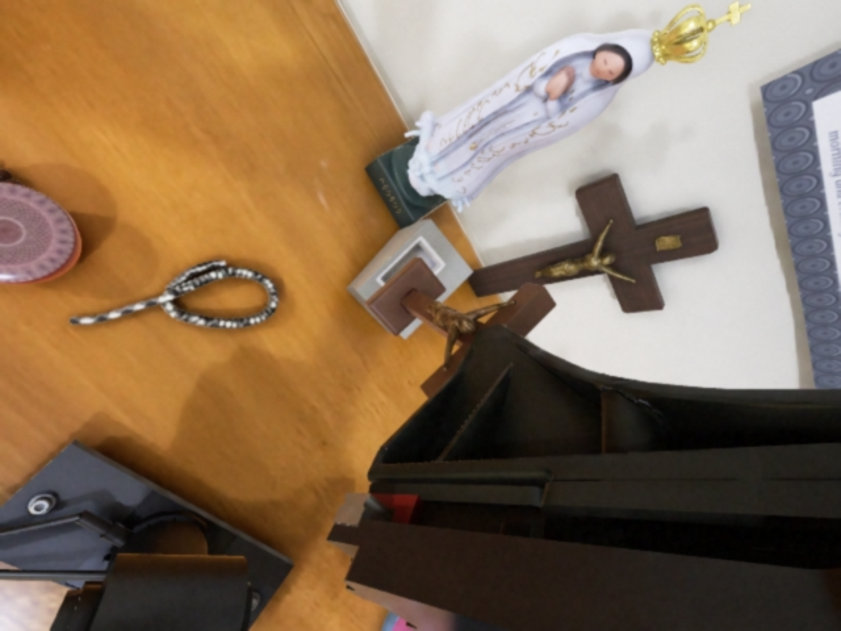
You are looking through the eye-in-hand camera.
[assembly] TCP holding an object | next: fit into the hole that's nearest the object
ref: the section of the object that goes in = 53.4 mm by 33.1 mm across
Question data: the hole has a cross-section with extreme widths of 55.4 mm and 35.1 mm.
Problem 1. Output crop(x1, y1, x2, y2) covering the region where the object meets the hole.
crop(290, 180, 510, 400)
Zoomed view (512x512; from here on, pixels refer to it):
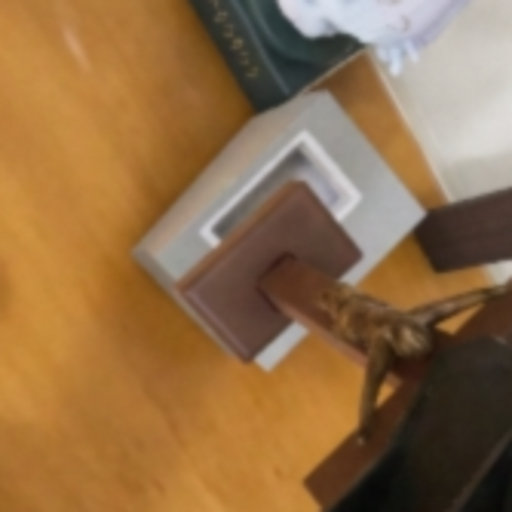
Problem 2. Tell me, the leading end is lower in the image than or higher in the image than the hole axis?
lower
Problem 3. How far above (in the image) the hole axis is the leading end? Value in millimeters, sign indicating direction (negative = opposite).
-11
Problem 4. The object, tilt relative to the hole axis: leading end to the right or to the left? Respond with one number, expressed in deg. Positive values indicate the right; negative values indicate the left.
0
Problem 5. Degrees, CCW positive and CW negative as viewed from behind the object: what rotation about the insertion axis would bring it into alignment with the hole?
2°
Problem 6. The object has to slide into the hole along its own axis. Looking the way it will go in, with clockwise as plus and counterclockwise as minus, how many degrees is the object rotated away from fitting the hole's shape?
+2°
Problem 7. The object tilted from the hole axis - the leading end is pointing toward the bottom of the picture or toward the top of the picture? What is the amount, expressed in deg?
1° down
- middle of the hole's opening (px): x=283, y=214
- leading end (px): x=264, y=268
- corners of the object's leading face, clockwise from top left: x=170, y=286, x=291, y=177, x=351, y=251, x=236, y=358
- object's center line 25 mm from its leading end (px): x=285, y=278
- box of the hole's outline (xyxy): [209, 139, 353, 287]
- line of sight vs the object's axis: 17°
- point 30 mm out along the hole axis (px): x=304, y=220
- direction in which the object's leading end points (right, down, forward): [-0.31, -0.18, 0.93]
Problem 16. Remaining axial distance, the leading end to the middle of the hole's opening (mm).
Unclear at this size: about 71 to 108 mm. A closer look would settle it.
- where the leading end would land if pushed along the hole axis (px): x=214, y=241
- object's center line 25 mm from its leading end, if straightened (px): x=285, y=280
